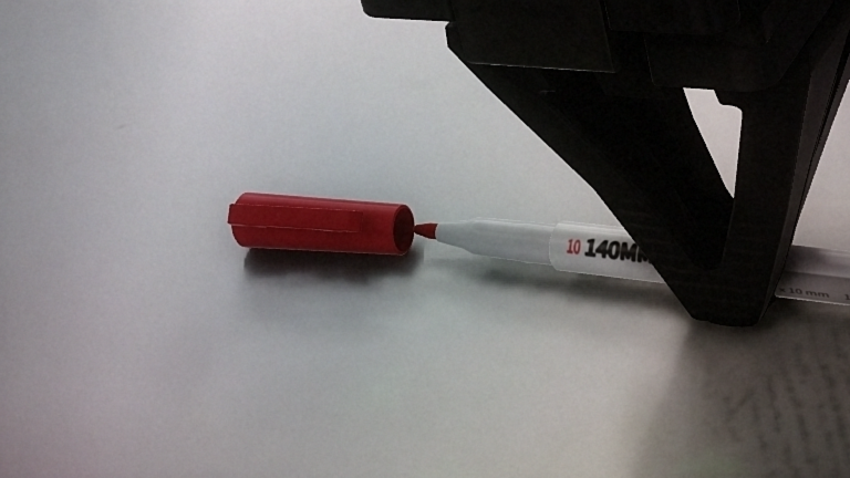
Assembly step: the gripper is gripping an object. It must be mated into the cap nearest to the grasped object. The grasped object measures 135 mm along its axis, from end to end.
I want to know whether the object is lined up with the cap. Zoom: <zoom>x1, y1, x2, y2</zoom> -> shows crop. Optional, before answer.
<zoom>330, 130, 540, 340</zoom>
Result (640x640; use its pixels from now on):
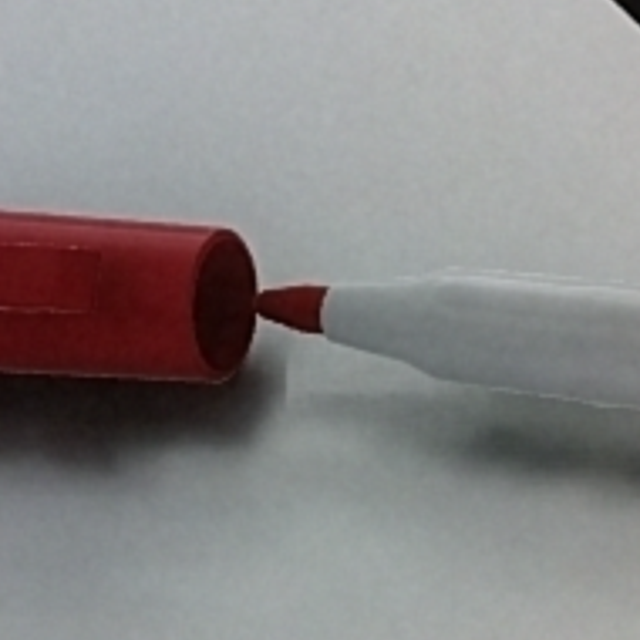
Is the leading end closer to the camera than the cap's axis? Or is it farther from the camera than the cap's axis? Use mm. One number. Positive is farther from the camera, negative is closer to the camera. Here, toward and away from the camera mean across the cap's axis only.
-0.2
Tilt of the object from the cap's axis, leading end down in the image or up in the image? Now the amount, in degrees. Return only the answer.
2° up
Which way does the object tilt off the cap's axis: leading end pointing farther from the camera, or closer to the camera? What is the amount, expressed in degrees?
5° farther
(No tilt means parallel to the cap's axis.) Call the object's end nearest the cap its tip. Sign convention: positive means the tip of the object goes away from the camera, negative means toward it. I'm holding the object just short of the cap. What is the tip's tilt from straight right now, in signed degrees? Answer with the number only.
5
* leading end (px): (256, 302)
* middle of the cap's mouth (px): (224, 305)
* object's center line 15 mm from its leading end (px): (441, 323)
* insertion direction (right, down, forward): [-0.89, -0.06, 0.45]
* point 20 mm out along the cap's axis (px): (483, 321)
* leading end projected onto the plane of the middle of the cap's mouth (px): (223, 300)
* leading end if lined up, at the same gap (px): (257, 307)
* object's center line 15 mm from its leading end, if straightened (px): (450, 315)
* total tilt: 5°
